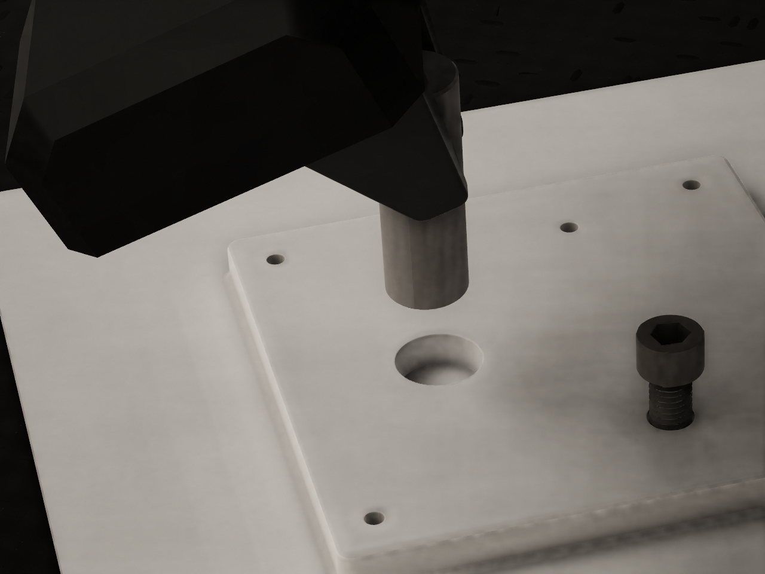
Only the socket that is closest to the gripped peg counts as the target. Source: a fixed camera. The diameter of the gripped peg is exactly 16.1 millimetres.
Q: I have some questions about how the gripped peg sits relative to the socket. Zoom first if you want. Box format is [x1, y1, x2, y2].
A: [280, 160, 600, 480]
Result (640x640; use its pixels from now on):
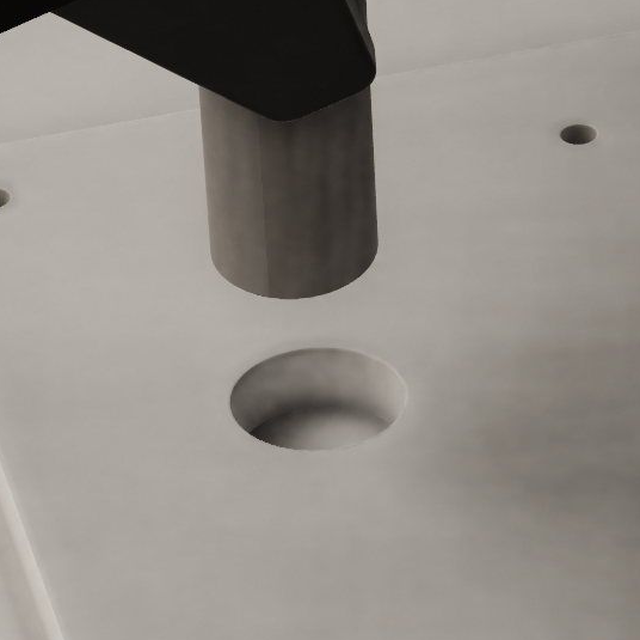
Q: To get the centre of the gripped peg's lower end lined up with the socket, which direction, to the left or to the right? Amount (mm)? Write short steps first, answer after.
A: Leading end at (294, 249), socket at (318, 397)
Gap along the axis ≈ 21.5 mm
Pushed straight in, it lands at (305, 432)
Its miss has a component of 14.6 px to the left
Scale that way ≈ 10.19 px/mm
Offset = 14.6 / 10.19 = 1.4 mm
So: Right, 1.4 mm
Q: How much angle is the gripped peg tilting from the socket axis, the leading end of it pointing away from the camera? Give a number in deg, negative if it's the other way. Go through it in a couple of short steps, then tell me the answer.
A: If it were straight, the gripped peg would be seen about 56° from end-on
It's seen about 51° from end-on
Its top leans 56 - 51 = 5° nearer to the camera, so its leading end points further from the camera
So: 5
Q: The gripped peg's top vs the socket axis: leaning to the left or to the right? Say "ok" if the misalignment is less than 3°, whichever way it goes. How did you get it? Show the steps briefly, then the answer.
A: Leading end at (294, 249)
10 mm back along its center line: (289, 167)
If it were straight, that would be at (289, 162)
The difference has a component of 0.1 px to the right
At about 10.54 px/mm, that's 0.1 / 10.54 = 0.0 mm
Its top leans asin(0.0 / 10) = 0° that way
So: ok
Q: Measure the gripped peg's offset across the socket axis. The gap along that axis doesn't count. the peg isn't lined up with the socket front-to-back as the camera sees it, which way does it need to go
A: back, away from the camera
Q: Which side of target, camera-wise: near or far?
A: Near.
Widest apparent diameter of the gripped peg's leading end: 168 px
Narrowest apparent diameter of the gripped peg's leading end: 105 px
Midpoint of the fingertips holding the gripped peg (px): (315, 26)
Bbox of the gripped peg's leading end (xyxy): [210, 198, 378, 302]
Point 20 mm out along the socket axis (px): (307, 228)
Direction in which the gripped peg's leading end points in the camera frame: [0.06, 0.78, 0.62]
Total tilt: 5°
